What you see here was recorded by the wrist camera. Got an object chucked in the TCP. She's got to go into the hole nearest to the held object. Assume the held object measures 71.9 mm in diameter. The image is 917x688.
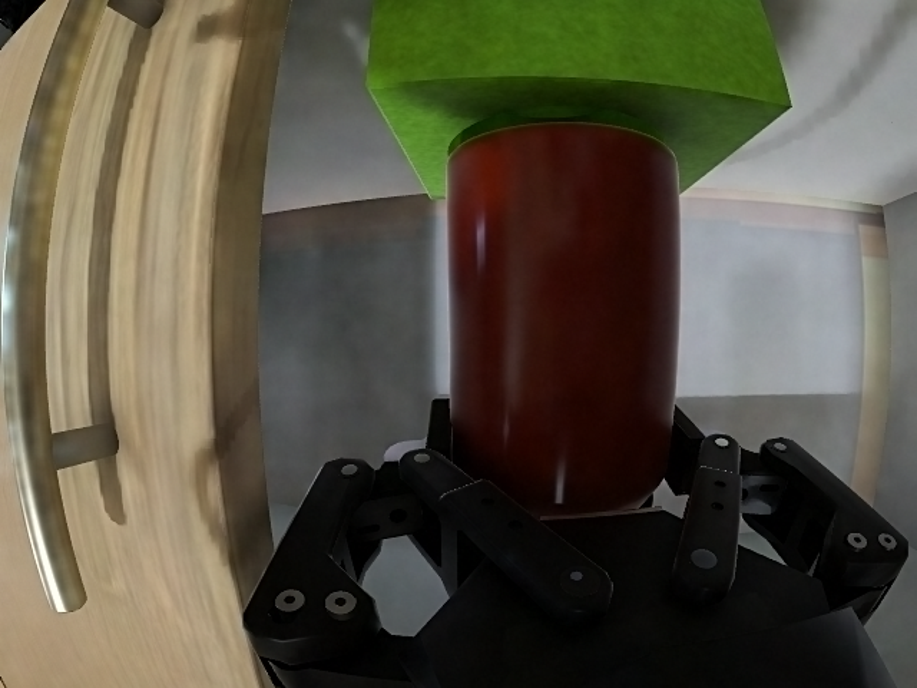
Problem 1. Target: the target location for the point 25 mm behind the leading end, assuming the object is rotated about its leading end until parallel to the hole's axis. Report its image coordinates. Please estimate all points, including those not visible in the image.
(565, 231)

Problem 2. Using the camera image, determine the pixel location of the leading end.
(561, 154)

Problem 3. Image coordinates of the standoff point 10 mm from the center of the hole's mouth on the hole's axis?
(559, 182)

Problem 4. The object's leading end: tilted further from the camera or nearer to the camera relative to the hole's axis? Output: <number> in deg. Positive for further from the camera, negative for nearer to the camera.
-7

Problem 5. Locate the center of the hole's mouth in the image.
(557, 156)

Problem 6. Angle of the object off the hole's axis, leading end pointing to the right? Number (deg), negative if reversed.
1

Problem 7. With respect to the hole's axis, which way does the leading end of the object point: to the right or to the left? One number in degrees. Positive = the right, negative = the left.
1

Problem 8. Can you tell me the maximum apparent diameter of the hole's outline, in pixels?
219

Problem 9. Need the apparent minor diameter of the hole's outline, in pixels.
82

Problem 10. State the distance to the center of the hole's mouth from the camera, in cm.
16.4 cm

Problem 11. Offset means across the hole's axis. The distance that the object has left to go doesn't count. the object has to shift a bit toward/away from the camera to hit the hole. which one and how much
away, 15.2 mm

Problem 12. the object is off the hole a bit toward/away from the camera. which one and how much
toward, 15.2 mm

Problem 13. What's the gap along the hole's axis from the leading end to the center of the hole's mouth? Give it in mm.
5.6 mm

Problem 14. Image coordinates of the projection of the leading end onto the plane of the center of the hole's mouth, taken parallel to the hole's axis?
(560, 138)

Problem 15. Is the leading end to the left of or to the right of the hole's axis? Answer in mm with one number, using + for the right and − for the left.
1.3

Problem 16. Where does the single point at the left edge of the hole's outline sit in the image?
(450, 162)

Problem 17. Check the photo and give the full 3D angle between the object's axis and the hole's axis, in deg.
7
